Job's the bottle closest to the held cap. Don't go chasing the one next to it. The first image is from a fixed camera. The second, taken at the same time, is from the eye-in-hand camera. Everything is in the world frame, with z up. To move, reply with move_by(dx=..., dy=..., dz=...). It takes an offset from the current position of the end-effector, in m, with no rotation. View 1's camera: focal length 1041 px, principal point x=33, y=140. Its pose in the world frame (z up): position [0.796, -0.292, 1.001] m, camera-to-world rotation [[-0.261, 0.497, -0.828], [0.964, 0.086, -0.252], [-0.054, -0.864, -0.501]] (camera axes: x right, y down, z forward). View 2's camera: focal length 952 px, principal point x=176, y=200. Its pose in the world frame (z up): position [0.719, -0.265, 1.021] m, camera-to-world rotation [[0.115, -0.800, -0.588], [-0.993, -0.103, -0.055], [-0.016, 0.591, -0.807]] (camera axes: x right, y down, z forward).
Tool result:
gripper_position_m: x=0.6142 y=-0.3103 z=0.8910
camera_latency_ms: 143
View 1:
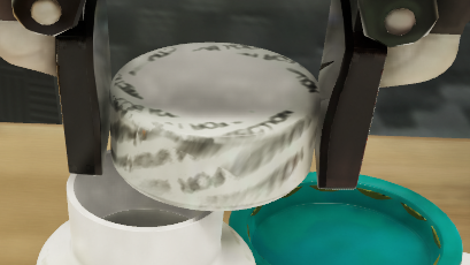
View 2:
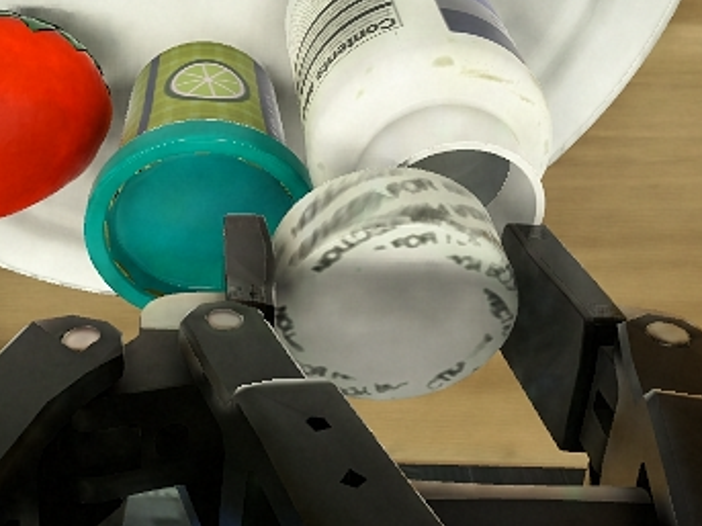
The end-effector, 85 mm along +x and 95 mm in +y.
move_by(dx=0.0850, dy=0.0950, dz=0.0000)
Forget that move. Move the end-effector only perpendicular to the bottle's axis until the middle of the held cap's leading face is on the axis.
move_by(dx=0.0071, dy=-0.0114, dz=0.0000)
